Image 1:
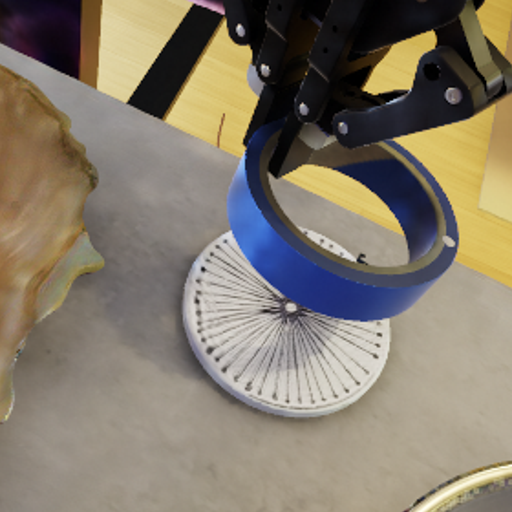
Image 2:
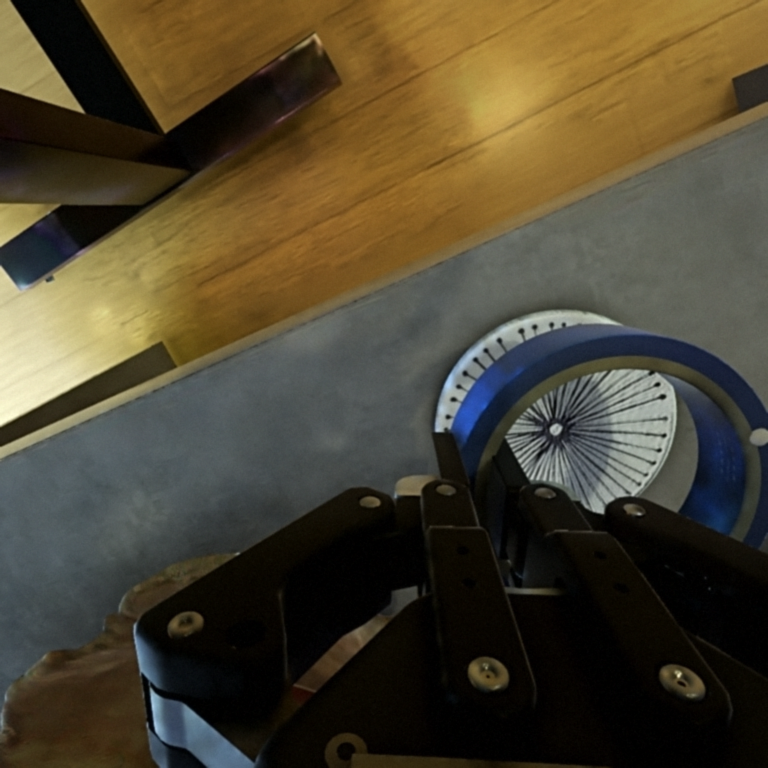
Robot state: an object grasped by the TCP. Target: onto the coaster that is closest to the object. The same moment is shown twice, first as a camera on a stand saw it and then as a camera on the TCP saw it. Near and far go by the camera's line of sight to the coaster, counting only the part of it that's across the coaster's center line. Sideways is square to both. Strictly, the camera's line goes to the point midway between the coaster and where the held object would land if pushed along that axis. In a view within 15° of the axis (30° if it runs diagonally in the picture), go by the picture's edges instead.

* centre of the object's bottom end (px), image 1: [330, 227]
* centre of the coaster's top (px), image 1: [290, 307]
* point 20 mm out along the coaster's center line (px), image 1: [302, 286]
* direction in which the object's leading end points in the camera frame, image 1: [-0.30, 0.62, 0.72]
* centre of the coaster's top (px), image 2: [555, 430]
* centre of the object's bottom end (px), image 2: [585, 463]
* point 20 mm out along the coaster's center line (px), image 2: [569, 450]
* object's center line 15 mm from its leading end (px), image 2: [603, 481]
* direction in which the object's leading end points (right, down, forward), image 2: [0.01, -0.21, 0.98]
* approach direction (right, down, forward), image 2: [0.03, -0.31, 0.95]
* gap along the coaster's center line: 51.9 mm
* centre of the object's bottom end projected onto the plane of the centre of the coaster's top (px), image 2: [544, 409]
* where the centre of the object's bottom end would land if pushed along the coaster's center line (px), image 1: [295, 289]
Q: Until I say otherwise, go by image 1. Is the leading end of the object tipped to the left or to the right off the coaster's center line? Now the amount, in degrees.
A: 3° left
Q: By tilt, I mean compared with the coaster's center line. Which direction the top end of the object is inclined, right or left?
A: It is inclined to the right.
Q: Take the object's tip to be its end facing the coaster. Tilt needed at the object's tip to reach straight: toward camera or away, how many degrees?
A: Away, 5°
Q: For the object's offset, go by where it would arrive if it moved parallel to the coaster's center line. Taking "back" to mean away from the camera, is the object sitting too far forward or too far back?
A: too far back
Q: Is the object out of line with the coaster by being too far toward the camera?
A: No
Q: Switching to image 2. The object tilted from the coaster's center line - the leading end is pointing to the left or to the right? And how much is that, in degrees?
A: 1° left
